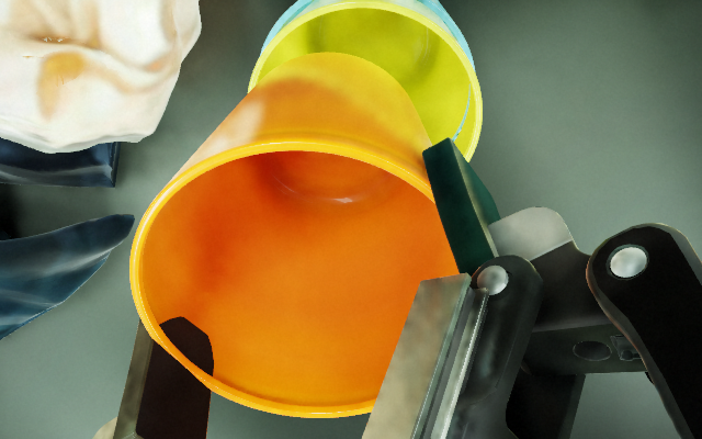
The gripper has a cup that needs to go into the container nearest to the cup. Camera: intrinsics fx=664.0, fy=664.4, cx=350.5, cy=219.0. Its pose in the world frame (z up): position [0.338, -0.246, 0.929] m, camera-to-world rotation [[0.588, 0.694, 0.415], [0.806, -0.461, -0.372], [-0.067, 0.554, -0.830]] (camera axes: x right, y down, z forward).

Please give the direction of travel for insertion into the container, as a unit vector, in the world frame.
[0.00, 0.00, -1.00]
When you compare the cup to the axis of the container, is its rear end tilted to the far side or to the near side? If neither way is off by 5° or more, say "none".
none
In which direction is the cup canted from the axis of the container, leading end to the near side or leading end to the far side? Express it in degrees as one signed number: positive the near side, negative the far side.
-1
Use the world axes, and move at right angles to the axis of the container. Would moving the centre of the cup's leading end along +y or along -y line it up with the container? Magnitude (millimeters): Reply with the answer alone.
9.2 mm +y
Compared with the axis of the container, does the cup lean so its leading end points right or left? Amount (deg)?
1° left
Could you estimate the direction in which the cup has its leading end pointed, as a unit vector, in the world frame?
[-0.01, -0.02, -1.00]
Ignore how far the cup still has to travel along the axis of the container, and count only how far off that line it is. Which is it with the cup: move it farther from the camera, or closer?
Move it closer to the camera, 3.4 mm.
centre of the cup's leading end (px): (331, 132)
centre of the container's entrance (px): (363, 120)
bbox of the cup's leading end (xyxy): [252, 54, 411, 200]
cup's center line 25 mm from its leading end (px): (325, 169)
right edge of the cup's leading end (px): (410, 144)
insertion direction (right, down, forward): [0.07, -0.55, 0.83]
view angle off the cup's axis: 26°
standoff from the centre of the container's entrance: 5.7 mm
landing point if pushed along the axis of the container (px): (333, 124)
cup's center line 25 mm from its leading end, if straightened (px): (323, 170)
